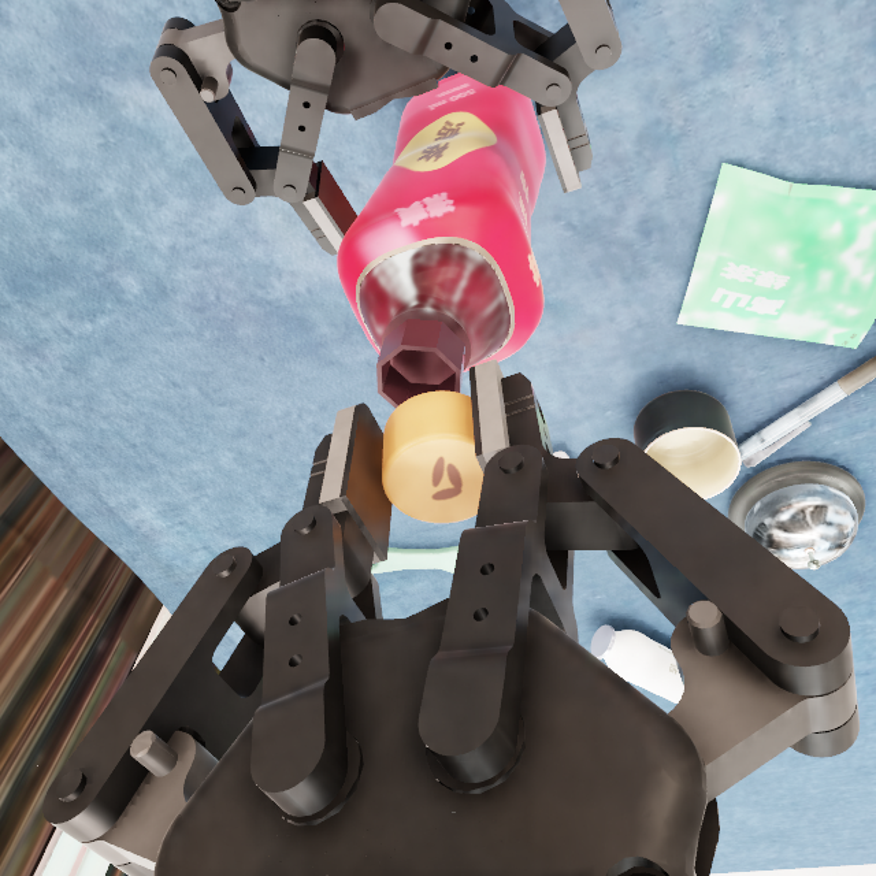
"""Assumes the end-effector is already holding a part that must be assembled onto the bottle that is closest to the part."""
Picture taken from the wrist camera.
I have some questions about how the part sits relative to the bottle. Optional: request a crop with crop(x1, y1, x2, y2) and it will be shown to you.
crop(330, 300, 560, 530)
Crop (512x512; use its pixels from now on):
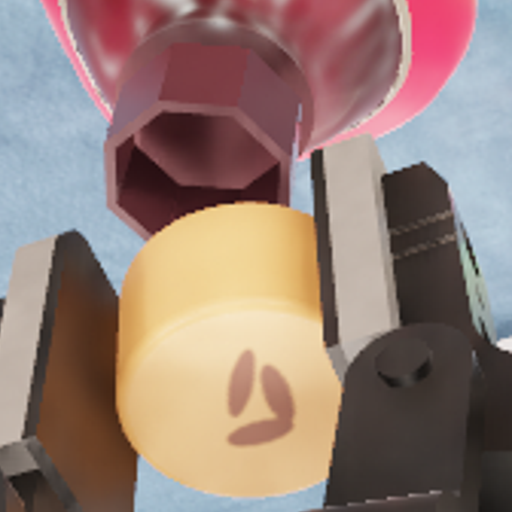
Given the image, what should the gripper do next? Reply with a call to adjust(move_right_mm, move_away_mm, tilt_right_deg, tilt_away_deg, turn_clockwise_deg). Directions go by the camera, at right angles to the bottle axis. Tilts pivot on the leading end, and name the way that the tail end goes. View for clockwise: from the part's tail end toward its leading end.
adjust(-9.0, -3.2, -7, 1, 0)
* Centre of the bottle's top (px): [197, 183]
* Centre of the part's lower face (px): [248, 305]
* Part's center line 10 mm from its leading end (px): [250, 361]
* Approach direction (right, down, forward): [0.11, -0.63, 0.77]
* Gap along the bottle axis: 18 mm
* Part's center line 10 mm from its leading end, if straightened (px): [238, 360]
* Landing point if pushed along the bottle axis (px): [263, 218]
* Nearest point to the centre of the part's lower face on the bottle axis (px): [177, 269]
